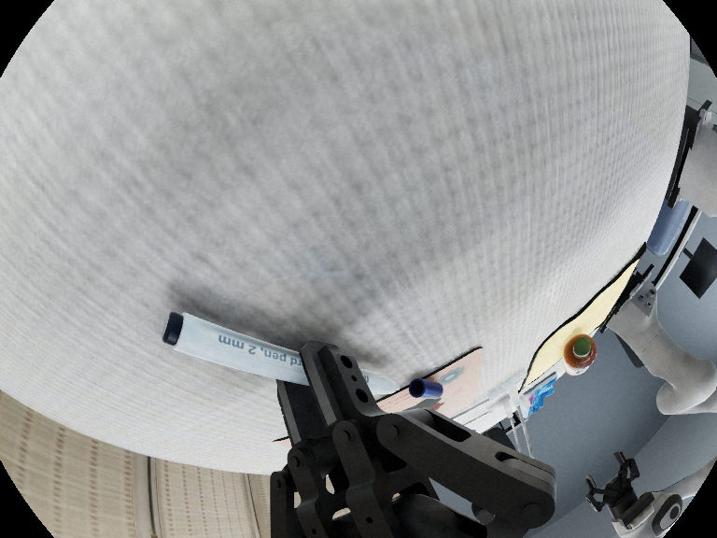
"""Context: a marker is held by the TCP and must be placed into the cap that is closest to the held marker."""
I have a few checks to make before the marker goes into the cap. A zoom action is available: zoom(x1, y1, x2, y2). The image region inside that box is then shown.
zoom(350, 340, 450, 440)
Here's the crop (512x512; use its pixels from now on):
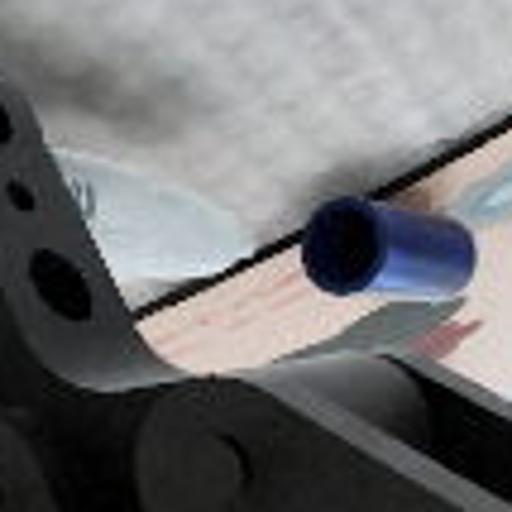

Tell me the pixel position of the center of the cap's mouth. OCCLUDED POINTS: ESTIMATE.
(342, 245)

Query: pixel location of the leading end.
(246, 246)

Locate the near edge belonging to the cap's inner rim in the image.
(377, 250)

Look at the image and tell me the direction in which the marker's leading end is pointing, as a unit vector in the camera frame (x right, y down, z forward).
[0.66, 0.41, 0.63]

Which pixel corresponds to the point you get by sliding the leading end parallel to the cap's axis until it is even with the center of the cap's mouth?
(373, 263)

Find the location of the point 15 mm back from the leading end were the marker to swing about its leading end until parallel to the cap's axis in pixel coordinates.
(174, 234)

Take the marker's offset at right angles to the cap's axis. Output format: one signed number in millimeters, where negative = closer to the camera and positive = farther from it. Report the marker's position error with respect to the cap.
-5.6

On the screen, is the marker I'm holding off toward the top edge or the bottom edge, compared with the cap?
bottom

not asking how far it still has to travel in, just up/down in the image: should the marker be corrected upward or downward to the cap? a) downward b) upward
b
